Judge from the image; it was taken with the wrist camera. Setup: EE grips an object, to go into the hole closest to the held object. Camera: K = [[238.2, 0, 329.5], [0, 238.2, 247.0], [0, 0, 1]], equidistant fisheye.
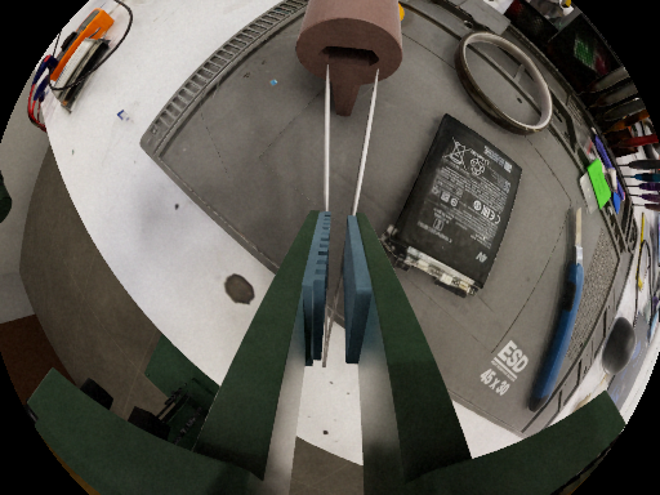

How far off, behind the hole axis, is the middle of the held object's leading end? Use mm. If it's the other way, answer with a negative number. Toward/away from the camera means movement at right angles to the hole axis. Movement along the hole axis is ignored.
3
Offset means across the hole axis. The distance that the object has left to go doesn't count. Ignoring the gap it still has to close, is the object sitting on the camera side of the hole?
No
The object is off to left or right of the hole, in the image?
Right
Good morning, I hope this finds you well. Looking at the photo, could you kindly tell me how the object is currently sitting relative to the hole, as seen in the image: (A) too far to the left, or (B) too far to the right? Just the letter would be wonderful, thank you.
B
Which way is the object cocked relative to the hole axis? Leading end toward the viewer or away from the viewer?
Toward
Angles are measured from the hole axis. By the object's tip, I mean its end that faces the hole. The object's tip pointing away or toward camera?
toward
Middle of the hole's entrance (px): (348, 56)
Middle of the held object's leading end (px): (353, 66)
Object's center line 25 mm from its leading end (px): (347, 126)
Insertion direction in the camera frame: [0.10, -0.99, -0.04]
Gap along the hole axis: 3 mm
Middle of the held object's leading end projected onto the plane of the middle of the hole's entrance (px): (353, 61)
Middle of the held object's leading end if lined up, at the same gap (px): (348, 61)
